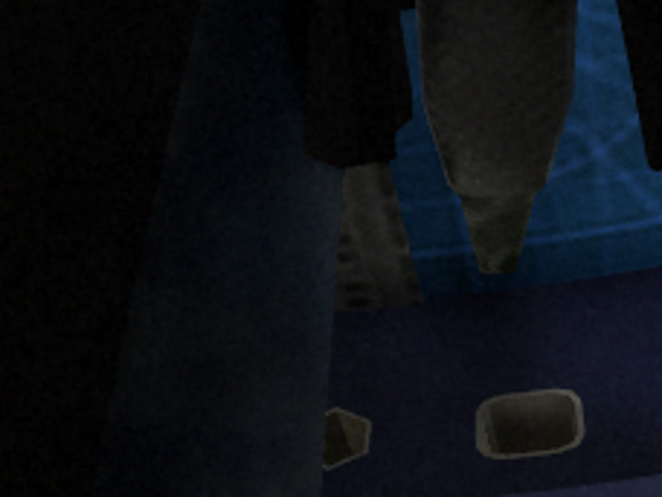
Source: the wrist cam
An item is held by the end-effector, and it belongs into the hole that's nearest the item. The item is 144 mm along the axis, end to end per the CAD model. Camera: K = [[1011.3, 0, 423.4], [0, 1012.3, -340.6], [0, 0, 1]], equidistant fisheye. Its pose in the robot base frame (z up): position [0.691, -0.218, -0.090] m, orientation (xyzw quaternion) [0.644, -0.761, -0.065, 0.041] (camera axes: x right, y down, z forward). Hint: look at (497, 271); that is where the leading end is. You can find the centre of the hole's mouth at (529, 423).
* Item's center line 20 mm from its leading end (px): (496, 149)
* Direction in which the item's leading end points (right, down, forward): [0.05, 0.96, 0.29]
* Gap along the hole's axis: 31.7 mm
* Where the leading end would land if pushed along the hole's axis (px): (530, 434)
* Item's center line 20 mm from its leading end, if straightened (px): (471, 134)
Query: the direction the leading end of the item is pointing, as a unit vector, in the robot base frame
[-0.98, 0.12, -0.14]
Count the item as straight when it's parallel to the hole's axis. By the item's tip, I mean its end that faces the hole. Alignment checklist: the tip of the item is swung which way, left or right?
left
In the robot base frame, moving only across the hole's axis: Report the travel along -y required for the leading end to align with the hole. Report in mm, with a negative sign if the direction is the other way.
0.0
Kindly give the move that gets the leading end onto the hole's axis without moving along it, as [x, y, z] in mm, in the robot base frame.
[0.0, 0.0, -1.9]
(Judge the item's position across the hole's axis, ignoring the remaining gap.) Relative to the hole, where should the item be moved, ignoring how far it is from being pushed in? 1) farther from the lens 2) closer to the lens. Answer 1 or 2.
1
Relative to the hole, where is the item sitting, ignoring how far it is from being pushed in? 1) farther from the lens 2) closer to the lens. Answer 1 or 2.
2
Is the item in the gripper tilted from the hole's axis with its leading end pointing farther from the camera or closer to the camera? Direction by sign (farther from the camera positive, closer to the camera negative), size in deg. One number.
9
